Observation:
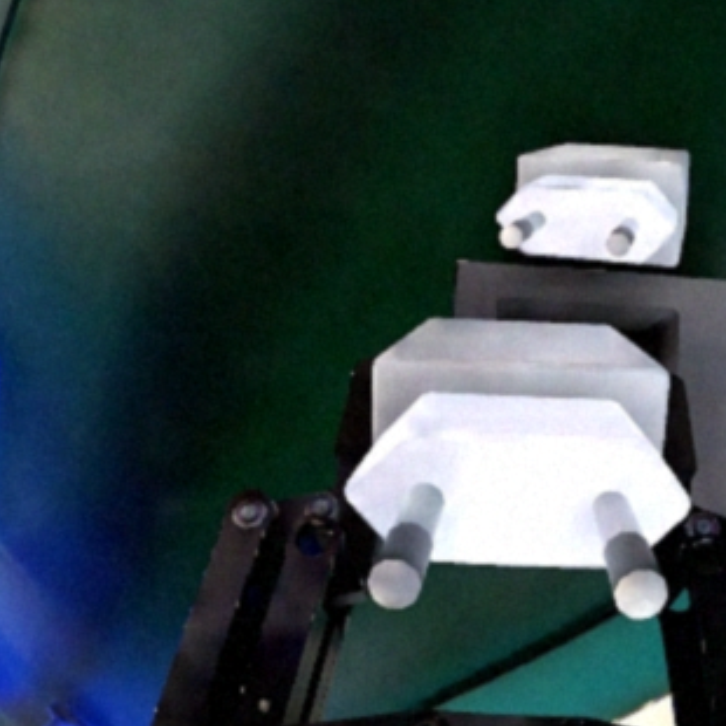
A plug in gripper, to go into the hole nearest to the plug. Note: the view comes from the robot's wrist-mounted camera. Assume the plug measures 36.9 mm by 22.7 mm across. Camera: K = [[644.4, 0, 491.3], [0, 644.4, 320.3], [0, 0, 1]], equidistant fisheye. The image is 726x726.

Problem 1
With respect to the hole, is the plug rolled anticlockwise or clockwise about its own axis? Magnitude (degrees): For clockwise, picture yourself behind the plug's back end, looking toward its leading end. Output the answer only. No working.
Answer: anticlockwise, 1°
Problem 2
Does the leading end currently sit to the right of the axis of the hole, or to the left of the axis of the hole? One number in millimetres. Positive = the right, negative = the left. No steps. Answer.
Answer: -15
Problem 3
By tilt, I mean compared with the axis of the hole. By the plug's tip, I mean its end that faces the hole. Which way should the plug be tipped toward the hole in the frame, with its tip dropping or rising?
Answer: dropping
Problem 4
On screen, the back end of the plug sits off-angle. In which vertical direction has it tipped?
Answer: Down
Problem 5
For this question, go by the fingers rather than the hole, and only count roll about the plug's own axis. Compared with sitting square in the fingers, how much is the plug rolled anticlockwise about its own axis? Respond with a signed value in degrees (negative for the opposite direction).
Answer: 0
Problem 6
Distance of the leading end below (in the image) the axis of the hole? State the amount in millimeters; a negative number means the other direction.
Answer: 4
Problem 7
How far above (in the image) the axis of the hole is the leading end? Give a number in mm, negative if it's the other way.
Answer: -4
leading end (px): (517, 378)
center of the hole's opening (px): (586, 362)
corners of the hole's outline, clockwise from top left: (496, 296), (679, 308), (674, 427), (488, 416)
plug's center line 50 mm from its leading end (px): (518, 454)
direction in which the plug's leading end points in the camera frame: [0.04, -0.10, 0.99]
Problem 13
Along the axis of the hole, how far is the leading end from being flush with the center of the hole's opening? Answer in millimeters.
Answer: Can't tell exactly from nearly end-on: about 0 to 11 mm. A look from the side would help.
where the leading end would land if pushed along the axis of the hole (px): (517, 380)
